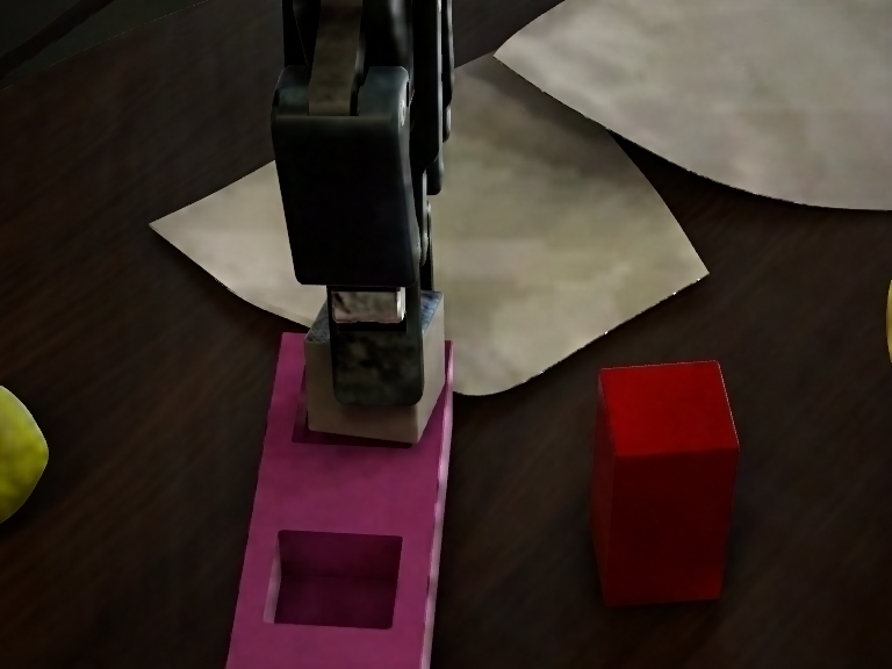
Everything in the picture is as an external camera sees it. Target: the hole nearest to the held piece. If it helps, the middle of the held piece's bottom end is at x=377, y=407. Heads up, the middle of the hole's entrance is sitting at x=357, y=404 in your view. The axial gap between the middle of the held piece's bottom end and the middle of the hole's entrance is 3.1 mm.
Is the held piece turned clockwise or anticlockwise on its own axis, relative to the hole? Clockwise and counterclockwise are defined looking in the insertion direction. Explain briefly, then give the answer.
Across its leading end, its midline runs from x=323, y=400 to x=432, y=413
Matched to the hole, that would run from x=321, y=406 to x=434, y=408
So it's rolled about 10° clockwise
Answer: clockwise
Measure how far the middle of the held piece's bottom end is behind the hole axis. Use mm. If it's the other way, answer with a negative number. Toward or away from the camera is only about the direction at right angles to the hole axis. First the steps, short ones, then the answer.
Leading end at x=377, y=407, hole at x=357, y=404
Gap along the axis ≈ 3.1 mm
Pushed straight in, it lands at x=378, y=415
Its miss has a component of 11.7 px toward the viewer
Scale that way ≈ 2.85 px/mm
Offset = 11.7 / 2.85 = 4.1 mm
Answer: -4.1
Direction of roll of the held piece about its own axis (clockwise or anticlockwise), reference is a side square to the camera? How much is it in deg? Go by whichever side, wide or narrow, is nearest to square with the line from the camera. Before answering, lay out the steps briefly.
Across its leading end, its midline runs from x=323, y=400 to x=432, y=413
Square to the camera, that would run from x=321, y=410 to x=434, y=403
So it's rolled about 18° clockwise
Answer: 18° clockwise
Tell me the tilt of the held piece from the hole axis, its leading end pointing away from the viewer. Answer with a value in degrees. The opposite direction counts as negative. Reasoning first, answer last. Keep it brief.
Leading end at x=377, y=407
10 mm back along its center line: x=375, y=374
If it were straight, that would be at x=377, y=379
The difference has a component of 4.9 px away from the viewer
At about 2.86 px/mm, that's 4.9 / 2.86 = 1.7 mm
Its back end leans asin(1.7 / 10) = 10° that way, so its leading end points toward the viewer
Answer: -10
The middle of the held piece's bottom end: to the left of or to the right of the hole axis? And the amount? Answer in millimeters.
5.2 mm right
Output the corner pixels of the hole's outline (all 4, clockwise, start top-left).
x=304, y=361, x=421, y=367, x=412, y=448, x=291, y=442
